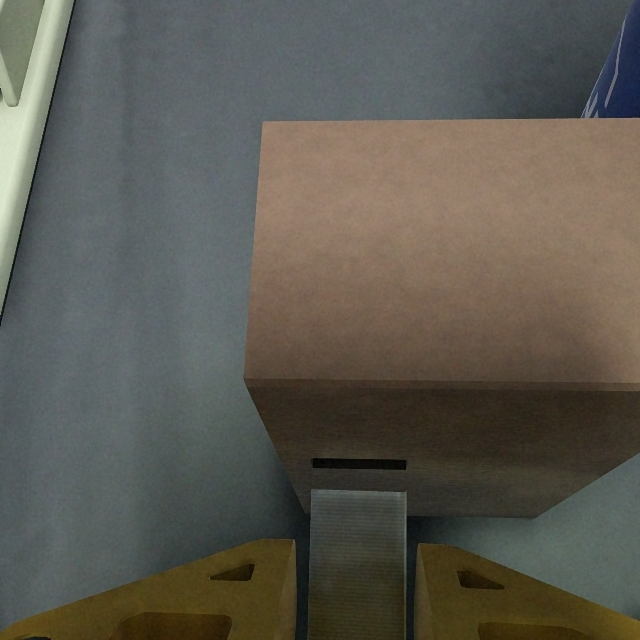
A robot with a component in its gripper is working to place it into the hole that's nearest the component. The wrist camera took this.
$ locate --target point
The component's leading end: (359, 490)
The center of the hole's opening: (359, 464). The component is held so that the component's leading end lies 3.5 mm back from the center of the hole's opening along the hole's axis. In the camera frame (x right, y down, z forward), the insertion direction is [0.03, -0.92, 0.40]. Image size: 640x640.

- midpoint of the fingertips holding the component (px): (356, 565)
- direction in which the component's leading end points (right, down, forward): [0.03, -0.98, 0.20]
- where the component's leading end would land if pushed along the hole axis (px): (359, 464)
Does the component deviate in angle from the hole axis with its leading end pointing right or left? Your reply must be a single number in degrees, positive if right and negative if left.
0
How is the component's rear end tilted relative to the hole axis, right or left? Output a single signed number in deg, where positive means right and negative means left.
0
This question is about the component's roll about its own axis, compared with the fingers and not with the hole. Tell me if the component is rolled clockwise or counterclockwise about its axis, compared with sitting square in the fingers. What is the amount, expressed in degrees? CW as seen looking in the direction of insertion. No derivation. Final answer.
counterclockwise, 7 degrees
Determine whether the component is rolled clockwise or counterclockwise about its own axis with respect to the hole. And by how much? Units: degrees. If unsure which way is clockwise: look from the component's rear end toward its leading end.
counterclockwise, 7 degrees
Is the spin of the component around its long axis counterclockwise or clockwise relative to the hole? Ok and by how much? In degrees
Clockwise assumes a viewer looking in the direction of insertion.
counterclockwise, 7 degrees
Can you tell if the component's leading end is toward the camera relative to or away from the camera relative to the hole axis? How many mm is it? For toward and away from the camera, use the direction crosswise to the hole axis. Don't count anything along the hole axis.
away, 0.5 mm
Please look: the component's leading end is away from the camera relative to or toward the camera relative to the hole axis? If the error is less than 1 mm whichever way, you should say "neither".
neither
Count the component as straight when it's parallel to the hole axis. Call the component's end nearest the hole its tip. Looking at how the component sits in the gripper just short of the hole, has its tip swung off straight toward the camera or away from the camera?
Its tip has swung 12° toward the camera.
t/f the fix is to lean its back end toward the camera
true
